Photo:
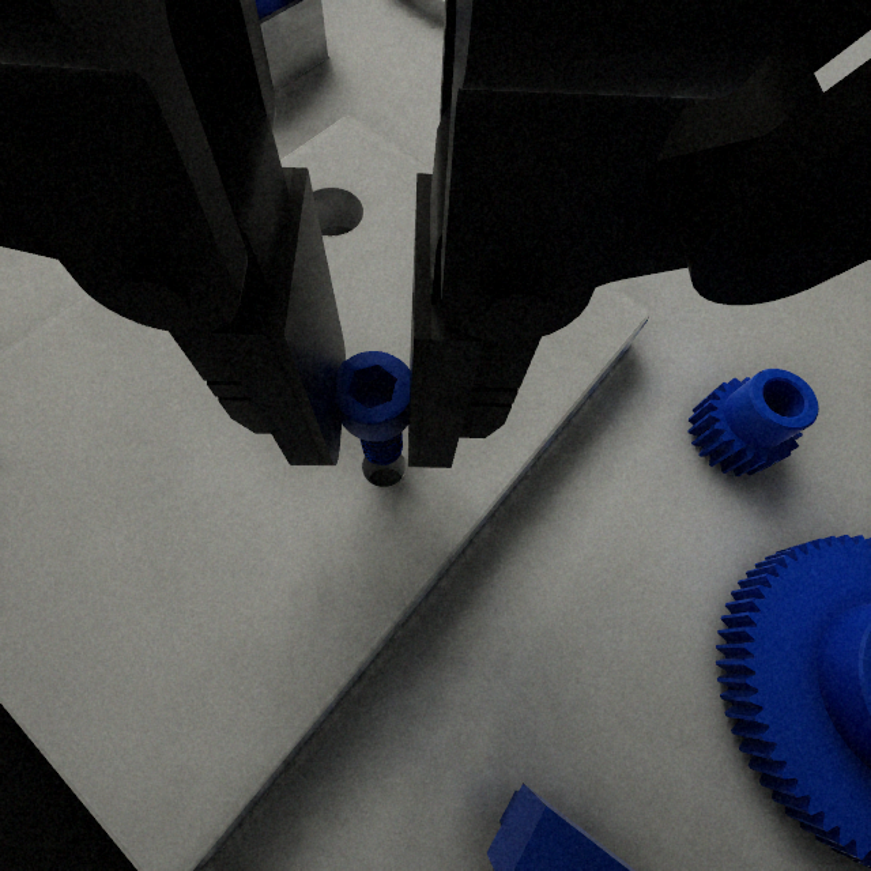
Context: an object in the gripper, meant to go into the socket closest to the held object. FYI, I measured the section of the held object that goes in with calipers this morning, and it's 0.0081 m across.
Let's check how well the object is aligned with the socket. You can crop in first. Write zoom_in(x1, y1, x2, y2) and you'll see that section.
zoom_in(310, 340, 490, 520)
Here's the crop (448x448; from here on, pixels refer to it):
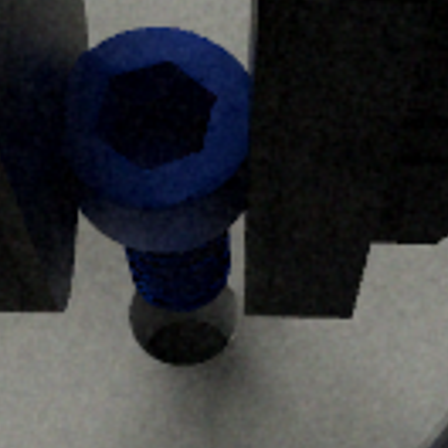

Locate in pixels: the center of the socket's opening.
[184, 314]

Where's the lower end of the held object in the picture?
[181, 266]

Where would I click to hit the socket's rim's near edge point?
[188, 364]

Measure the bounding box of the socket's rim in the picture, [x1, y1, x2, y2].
[131, 264, 237, 364]

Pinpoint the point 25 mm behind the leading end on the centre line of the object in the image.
[159, 134]

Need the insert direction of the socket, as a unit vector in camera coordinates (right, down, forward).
[-0.06, 0.40, 0.92]

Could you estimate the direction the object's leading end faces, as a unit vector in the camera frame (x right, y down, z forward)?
[-0.04, 0.35, 0.93]

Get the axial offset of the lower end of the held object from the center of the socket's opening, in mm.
5.8 mm

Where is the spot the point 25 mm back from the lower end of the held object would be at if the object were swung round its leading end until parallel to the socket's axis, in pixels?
[168, 118]

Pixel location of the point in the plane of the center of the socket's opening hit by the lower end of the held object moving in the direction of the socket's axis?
[183, 291]

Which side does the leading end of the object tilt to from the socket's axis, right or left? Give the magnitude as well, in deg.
Right, 1.6°

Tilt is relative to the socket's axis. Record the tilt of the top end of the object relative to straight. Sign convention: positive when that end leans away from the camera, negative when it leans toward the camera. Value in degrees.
-2.6°

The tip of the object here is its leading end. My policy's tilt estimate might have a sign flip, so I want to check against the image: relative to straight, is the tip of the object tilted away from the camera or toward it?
The tip is tilted away from the camera.

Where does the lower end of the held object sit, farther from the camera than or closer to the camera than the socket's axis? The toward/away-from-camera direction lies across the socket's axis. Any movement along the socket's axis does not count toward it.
Farther
